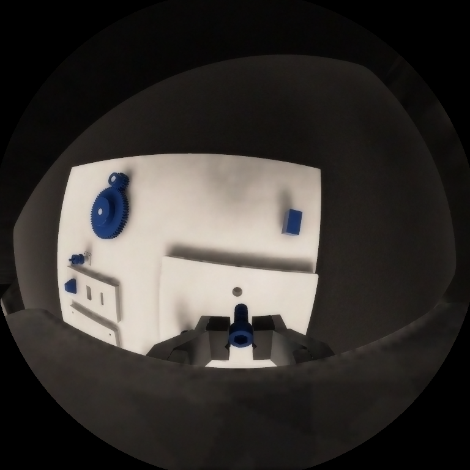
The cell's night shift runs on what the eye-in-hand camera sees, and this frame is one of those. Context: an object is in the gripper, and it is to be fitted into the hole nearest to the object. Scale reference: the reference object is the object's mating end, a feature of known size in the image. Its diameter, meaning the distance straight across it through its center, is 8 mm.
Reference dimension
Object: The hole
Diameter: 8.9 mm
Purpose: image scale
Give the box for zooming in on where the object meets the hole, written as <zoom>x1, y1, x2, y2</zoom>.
<zoom>210, 260, 310, 360</zoom>
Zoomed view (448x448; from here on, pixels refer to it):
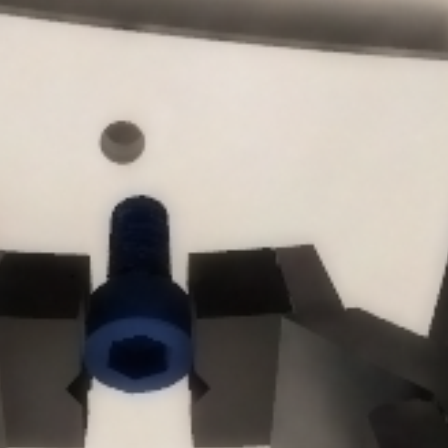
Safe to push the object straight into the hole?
No. Swing the object's back end 13 degrees toward the viewer, pivoting on its leading end. Move the object 3.4 mm to the left and 2.8 mm away from the viewer. Then push it straight in.
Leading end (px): (139,216)
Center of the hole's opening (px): (122,142)
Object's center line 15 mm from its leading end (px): (139,283)
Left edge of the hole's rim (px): (99,141)
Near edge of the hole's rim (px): (123,121)
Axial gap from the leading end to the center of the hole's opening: 47.1 mm
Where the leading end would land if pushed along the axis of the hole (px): (140,129)
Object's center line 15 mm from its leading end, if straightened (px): (139,261)
